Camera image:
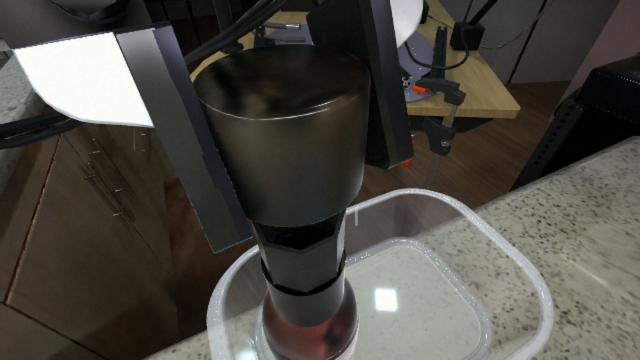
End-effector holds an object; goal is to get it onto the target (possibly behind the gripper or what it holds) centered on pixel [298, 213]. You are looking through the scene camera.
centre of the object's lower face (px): (294, 173)
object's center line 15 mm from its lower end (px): (286, 120)
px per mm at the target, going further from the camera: 2.5
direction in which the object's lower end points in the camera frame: [0.04, 0.74, 0.67]
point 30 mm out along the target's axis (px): (288, 128)
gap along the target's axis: 1.92 cm
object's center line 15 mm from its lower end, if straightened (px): (288, 120)
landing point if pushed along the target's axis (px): (299, 221)
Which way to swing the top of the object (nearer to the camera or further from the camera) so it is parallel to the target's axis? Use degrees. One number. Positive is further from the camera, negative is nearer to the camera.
-1
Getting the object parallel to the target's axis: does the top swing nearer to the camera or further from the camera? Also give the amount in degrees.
1° nearer
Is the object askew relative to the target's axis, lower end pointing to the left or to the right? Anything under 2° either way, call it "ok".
ok
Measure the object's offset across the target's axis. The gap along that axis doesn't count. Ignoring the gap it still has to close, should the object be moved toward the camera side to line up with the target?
No
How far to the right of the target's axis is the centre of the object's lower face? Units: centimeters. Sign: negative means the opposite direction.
0.01
